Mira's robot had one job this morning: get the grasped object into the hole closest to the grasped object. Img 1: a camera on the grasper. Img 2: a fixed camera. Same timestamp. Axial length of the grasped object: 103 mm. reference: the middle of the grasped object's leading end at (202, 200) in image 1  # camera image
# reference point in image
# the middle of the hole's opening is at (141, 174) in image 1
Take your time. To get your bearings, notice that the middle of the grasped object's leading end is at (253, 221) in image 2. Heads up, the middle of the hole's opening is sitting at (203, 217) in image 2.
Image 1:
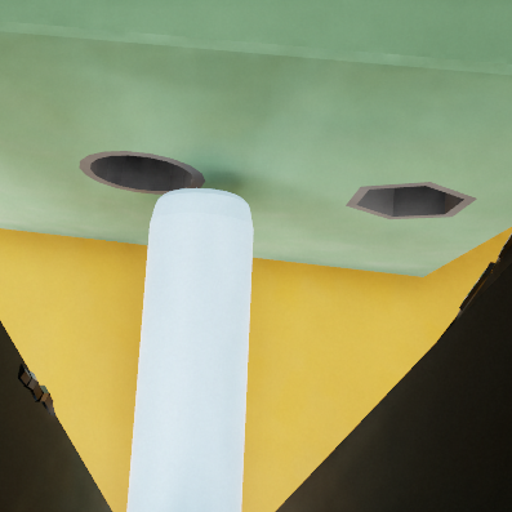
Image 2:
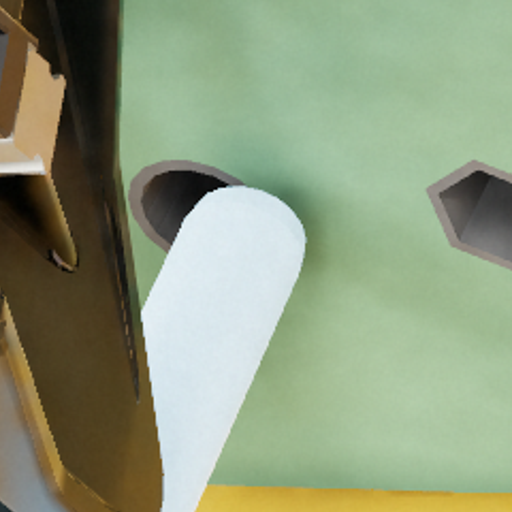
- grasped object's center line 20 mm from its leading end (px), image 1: (193, 352)
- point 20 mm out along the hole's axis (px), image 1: (121, 317)
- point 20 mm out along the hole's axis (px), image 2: (133, 347)
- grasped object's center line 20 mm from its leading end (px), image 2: (192, 355)
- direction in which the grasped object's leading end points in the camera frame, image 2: [0.30, -0.68, 0.67]
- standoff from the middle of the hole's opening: 3.7 mm
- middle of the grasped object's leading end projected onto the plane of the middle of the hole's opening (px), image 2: (265, 198)
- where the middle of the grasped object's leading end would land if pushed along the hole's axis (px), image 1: (206, 174)
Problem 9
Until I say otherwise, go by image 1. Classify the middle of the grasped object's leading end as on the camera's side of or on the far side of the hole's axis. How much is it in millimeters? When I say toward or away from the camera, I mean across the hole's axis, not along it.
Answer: 3.2 mm to the camera's side
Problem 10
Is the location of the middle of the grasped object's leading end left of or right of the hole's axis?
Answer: right
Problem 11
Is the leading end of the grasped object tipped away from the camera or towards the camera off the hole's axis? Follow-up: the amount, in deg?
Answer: 0°
